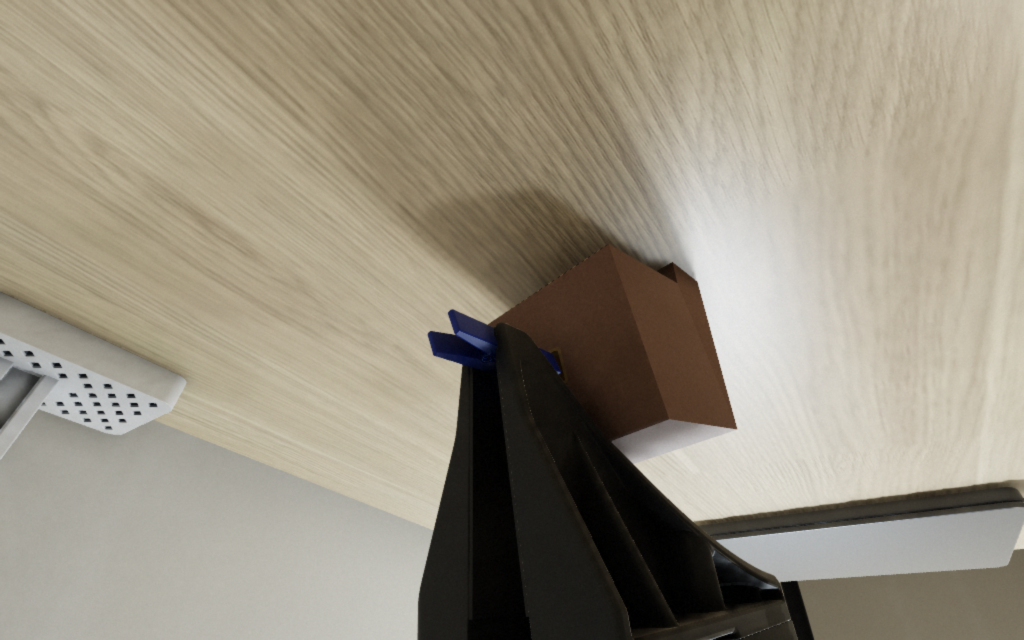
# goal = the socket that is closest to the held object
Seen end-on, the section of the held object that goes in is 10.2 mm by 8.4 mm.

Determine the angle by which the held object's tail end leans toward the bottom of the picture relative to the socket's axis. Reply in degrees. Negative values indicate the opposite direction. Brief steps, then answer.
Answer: Leading end at (547, 371)
30 mm back along its center line: (482, 346)
If it were straight, that would be at (478, 356)
The difference has a component of 10.1 px toward the top of the picture
At about 3.6 px/mm, that's 10.1 / 3.6 = 2.8 mm
Its tail end leans asin(2.8 / 30) = 5° that way, so its leading end points toward the bottom of the picture
So: -5
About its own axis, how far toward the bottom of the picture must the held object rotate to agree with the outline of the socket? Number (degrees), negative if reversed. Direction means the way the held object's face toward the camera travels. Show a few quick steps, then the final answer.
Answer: Across its leading end, its midline runs from (537, 379) to (558, 362)
Matched to the socket, that would run from (536, 376) to (559, 365)
So it's rolled about 15° toward the top of the picture
So: 15
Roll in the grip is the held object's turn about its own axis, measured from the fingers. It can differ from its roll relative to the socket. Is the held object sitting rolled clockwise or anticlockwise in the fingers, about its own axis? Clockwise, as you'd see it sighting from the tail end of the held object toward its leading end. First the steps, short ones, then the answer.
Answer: Across its leading end, its midline runs from (537, 379) to (558, 362)
Square in the fingers, that would run from (536, 375) to (559, 366)
So it's rolled about 18° anticlockwise
So: anticlockwise
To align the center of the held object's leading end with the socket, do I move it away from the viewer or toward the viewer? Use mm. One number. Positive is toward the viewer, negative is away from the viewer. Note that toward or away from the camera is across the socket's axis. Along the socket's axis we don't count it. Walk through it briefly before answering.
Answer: Leading end at (547, 371), socket at (546, 373)
Gap along the axis ≈ 6.9 mm
Pushed straight in, it lands at (561, 374)
Its miss has a component of 14.8 px toward the viewer
Scale that way ≈ 2.27 px/mm
Offset = 14.8 / 2.27 = 6.5 mm
So: -6.5
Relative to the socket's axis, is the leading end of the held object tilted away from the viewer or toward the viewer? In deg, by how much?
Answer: 1 degree away
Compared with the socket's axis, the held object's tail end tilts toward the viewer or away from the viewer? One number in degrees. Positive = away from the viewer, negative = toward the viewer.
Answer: -1
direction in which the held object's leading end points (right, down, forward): [0.66, 0.30, 0.69]
